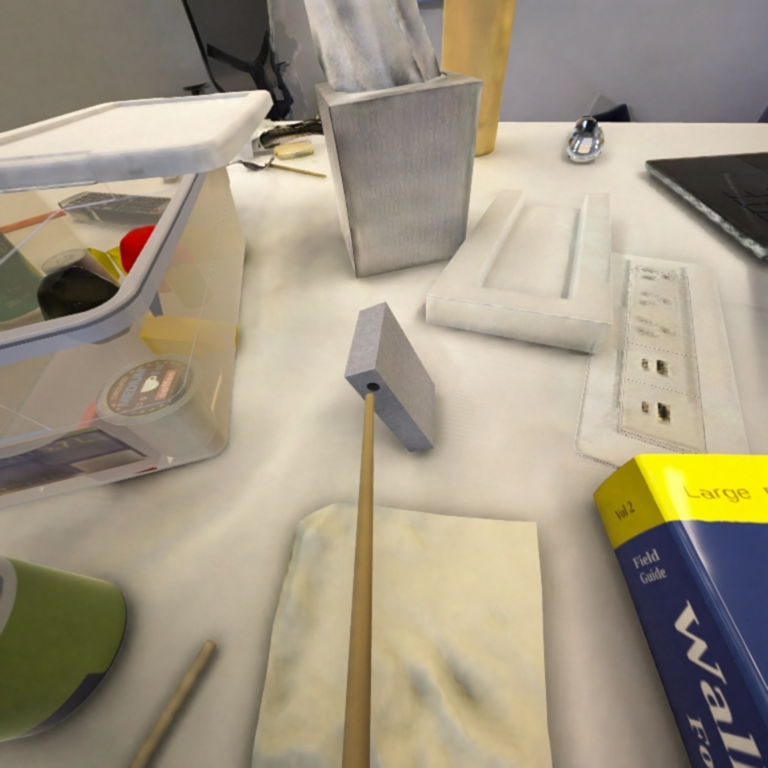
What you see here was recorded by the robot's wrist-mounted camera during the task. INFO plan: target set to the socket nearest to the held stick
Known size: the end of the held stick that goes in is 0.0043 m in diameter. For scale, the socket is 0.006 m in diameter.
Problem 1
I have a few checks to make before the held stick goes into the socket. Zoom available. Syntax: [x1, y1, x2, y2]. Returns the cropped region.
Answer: [330, 360, 440, 470]
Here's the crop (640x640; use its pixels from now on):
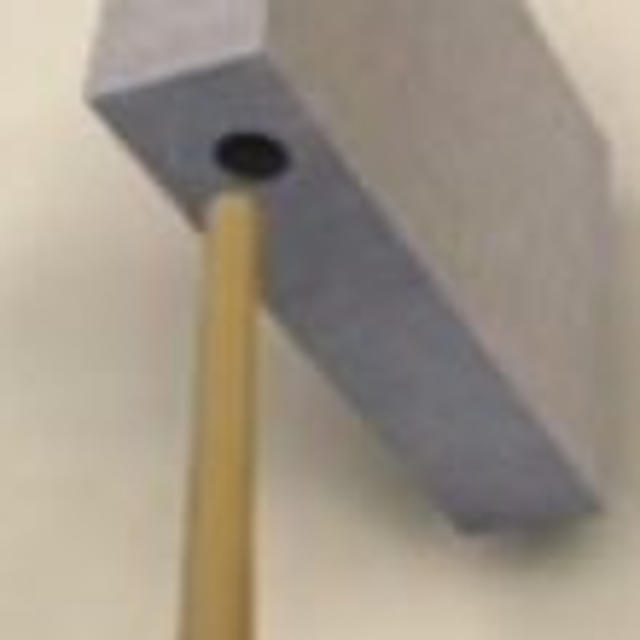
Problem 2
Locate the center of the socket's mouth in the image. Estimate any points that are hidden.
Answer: [252, 156]
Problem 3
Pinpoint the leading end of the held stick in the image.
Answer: [231, 209]
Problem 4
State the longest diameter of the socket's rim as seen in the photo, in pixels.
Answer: 78
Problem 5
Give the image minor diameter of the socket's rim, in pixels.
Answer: 48
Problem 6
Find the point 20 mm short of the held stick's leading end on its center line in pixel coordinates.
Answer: [223, 421]
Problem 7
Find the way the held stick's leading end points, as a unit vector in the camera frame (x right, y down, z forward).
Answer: [-0.01, -0.66, 0.75]
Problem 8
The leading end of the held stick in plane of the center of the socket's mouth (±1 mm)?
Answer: no
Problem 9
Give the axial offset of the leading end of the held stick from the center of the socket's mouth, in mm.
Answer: 7.7
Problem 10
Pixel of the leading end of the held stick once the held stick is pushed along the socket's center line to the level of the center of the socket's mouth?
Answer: [244, 128]
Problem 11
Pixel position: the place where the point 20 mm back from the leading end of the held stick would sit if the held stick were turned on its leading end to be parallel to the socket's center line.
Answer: [192, 448]
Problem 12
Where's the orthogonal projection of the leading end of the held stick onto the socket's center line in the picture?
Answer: [239, 237]
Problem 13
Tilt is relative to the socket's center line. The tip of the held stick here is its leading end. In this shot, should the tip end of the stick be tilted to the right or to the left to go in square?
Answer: It should be tilted to the right.
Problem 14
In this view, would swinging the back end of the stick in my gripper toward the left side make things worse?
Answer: No
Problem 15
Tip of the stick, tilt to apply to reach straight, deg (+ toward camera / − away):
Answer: 10°
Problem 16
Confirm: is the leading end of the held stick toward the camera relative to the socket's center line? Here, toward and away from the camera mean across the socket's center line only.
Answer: yes
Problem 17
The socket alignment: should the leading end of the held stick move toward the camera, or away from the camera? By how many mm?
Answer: 3.2 mm away
